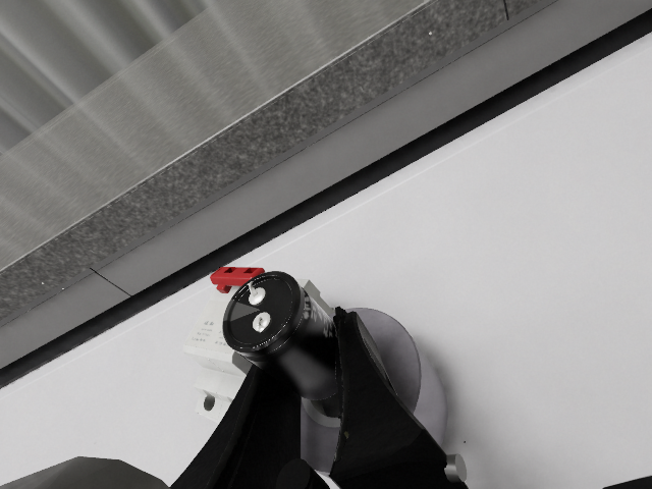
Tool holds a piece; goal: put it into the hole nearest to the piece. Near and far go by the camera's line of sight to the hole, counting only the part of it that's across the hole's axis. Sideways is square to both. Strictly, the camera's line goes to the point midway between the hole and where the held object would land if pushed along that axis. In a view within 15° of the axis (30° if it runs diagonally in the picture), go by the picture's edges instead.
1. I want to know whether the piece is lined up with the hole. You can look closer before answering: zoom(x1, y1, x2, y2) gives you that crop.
zoom(200, 210, 430, 440)
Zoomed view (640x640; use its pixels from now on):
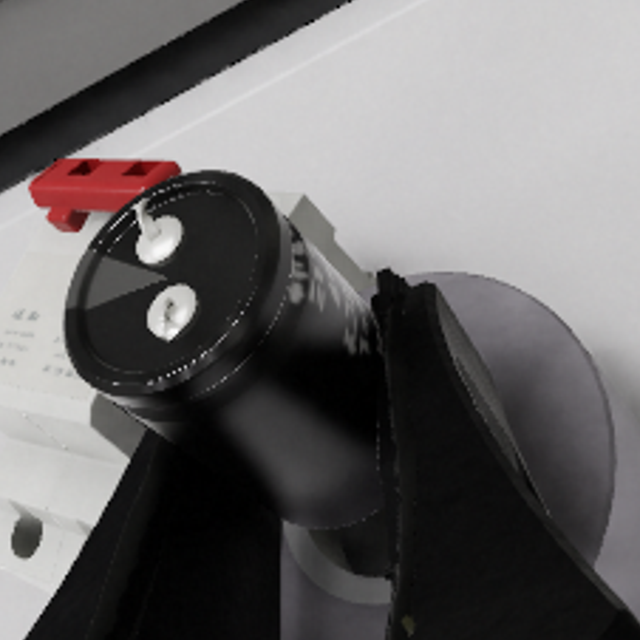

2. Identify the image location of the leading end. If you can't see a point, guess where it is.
(340, 428)

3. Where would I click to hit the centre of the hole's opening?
(390, 470)

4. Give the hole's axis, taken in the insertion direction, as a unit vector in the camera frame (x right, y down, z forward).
[0.47, 0.61, 0.63]

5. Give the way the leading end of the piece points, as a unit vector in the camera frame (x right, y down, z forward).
[0.43, 0.59, 0.68]

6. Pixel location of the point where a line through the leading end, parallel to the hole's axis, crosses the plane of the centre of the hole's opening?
(400, 480)

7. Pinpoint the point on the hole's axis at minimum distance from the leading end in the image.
(330, 418)

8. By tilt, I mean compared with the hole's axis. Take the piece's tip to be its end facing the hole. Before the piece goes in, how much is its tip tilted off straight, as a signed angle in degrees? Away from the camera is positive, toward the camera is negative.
+4°

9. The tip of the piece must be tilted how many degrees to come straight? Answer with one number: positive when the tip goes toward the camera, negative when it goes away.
+4°

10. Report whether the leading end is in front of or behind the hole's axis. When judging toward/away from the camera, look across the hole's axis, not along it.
In front

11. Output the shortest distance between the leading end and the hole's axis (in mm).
2.4
